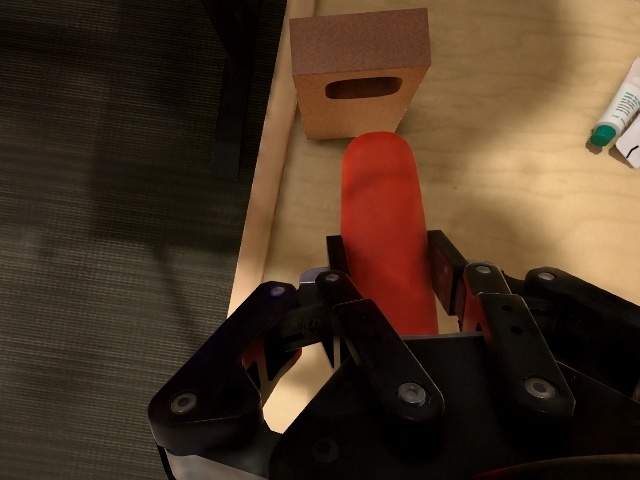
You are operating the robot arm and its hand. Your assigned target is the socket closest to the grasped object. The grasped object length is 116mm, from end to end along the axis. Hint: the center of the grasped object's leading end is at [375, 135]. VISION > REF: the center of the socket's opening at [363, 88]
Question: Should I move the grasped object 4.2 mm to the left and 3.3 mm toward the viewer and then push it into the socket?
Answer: No. Swing the grasped object's back end 2.9 degrees away from the viewer, pivoting on its leading end. Then make that move, and guide it straight in.
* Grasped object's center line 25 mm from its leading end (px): [379, 187]
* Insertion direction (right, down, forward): [-0.06, -1.00, 0.03]
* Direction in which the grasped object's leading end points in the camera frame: [-0.06, -1.00, 0.08]

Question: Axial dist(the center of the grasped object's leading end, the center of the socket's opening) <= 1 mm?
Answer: No
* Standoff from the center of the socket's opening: 21.3 mm
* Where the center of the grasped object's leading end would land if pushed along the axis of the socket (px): [372, 90]
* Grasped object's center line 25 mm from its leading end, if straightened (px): [379, 187]
